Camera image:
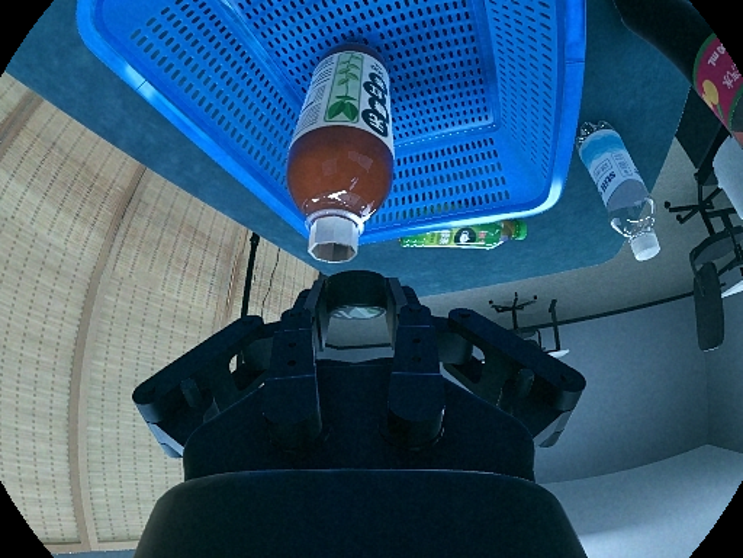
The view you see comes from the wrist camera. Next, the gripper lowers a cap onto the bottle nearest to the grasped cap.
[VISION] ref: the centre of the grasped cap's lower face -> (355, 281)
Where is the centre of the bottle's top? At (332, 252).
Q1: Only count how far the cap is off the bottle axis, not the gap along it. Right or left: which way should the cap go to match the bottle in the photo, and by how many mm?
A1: Left, 12.5 mm
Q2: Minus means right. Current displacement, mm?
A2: -12.5 mm
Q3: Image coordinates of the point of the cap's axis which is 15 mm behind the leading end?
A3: (356, 309)
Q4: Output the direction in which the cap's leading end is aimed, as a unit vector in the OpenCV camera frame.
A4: [-0.05, -0.93, 0.36]
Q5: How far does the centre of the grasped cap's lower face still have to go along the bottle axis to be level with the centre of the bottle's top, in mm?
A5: 12.9 mm
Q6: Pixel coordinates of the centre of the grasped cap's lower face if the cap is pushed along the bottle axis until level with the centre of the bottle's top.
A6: (356, 258)
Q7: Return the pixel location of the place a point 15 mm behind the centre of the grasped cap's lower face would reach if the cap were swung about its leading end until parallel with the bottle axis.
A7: (354, 309)
